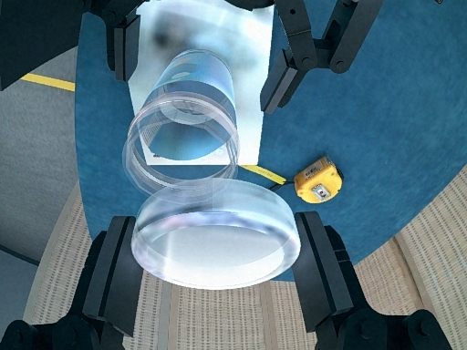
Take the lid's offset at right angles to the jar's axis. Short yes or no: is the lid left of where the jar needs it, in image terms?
No
